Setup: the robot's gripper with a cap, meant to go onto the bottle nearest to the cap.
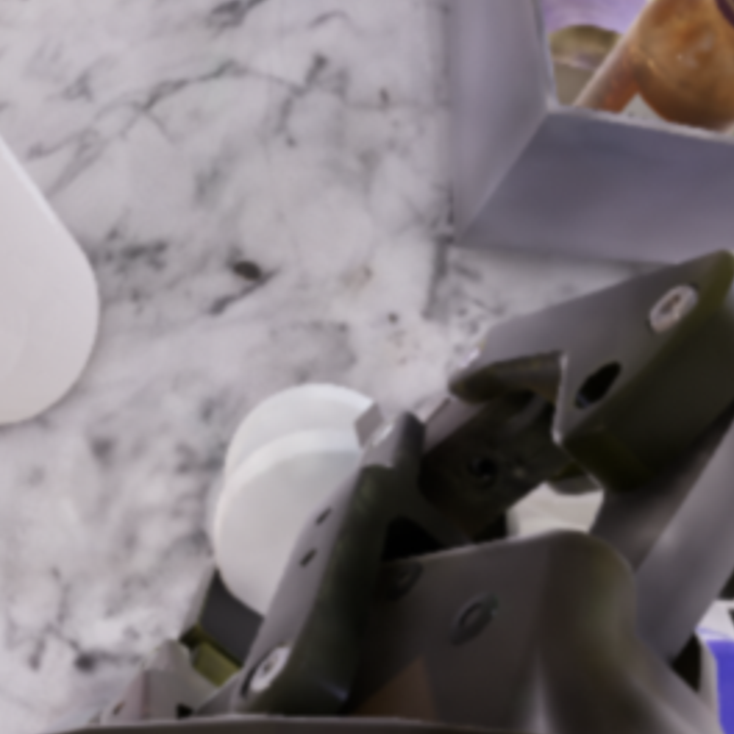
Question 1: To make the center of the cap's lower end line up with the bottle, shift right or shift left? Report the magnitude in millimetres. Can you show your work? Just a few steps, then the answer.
Leading end at (319, 524), bottle at (319, 483)
Gap along the axis ≈ 10.3 mm
Pushed straight on, it lands at (319, 520)
Its miss has a component of 0.1 px left
Scale that way ≈ 4.21 px/mm
Offset = 0.1 / 4.21 = 0.0 mm
So: 0.0 mm
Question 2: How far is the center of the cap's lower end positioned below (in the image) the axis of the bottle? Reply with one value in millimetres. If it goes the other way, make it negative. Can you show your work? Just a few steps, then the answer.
Leading end at (319, 524), bottle at (319, 483)
Gap along the axis ≈ 10.3 mm
Pushed straight on, it lands at (319, 520)
Its miss has a component of 36.4 px down in the image
Scale that way ≈ 4.16 px/mm
Offset = 36.4 / 4.16 = 8.8 mm
So: 8.8
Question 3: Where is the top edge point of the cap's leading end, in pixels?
(326, 428)
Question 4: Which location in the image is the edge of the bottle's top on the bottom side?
(319, 568)
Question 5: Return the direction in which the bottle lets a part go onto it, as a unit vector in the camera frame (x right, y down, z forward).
[-0.06, 0.17, 0.98]
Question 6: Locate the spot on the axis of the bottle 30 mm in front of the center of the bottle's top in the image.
(320, 490)
